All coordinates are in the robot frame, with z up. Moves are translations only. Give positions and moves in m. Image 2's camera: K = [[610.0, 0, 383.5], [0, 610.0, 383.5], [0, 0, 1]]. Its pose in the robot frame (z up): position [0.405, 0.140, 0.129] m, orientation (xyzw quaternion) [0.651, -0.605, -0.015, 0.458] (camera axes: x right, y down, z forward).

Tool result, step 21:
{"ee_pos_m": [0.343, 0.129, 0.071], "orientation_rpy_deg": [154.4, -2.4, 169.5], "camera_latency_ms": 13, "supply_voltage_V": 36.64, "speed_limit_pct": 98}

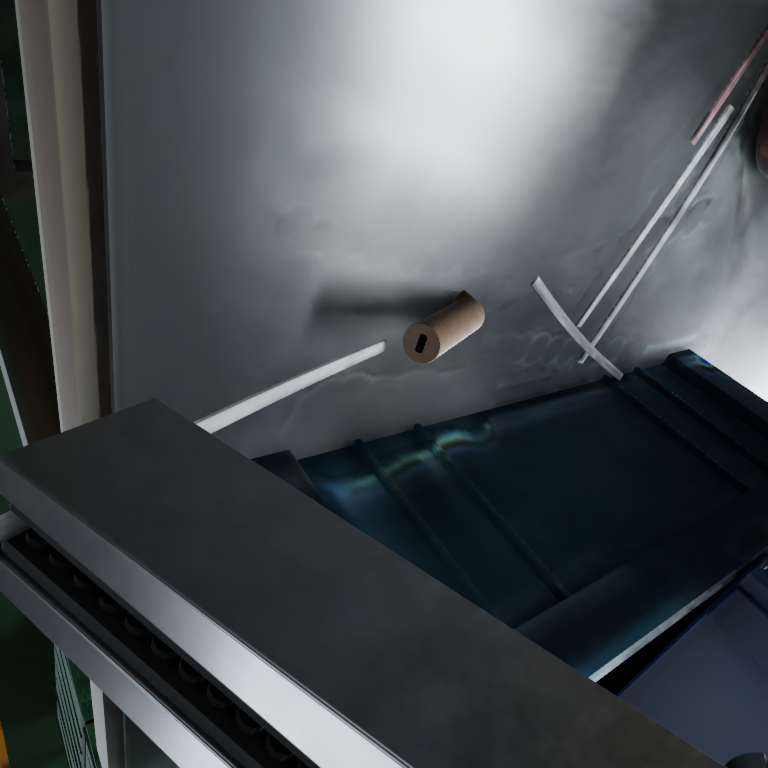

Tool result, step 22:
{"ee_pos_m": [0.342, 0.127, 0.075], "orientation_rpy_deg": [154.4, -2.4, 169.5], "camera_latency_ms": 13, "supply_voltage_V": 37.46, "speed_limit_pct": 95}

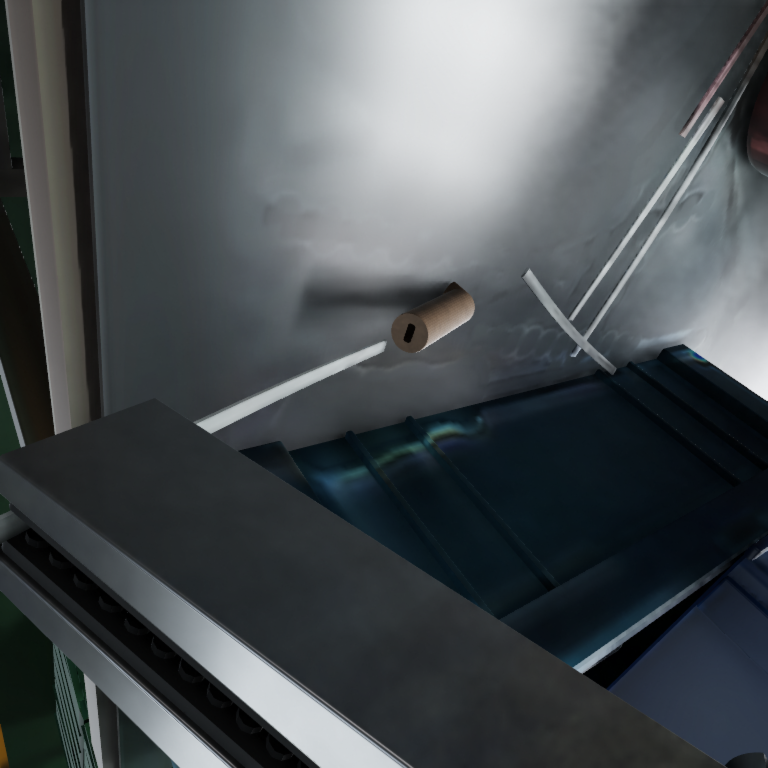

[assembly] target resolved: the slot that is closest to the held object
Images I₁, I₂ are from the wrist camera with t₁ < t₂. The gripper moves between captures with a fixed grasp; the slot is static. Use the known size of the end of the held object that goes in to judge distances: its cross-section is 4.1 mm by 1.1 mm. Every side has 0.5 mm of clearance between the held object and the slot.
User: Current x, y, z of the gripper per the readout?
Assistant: [0.342, 0.127, 0.075]

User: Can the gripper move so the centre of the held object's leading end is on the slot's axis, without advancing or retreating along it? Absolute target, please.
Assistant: [0.348, 0.124, 0.079]

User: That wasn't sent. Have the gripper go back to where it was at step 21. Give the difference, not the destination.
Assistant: [0.001, 0.002, -0.004]
